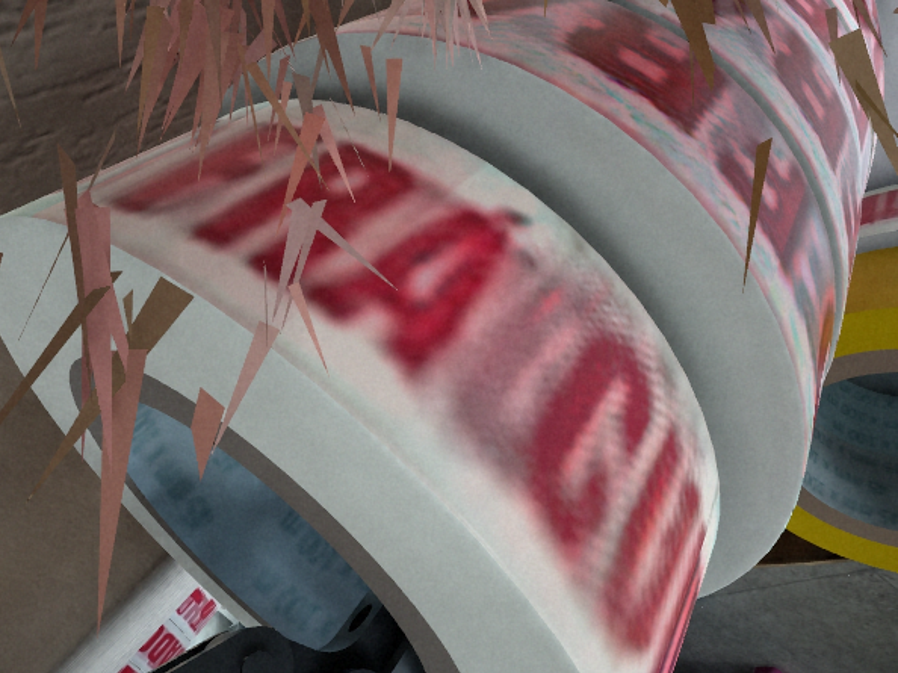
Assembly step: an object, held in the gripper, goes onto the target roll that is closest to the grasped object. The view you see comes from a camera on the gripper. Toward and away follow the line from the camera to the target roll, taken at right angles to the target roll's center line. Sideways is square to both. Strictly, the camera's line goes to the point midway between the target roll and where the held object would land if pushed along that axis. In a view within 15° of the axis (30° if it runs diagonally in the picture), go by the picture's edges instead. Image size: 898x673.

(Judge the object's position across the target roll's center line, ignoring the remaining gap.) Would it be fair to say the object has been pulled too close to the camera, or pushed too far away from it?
pushed

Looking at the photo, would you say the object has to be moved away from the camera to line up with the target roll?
No

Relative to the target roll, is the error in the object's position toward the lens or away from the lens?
Away from the lens

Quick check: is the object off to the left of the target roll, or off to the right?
It's off to the left.

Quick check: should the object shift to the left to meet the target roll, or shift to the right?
It should shift to the right.
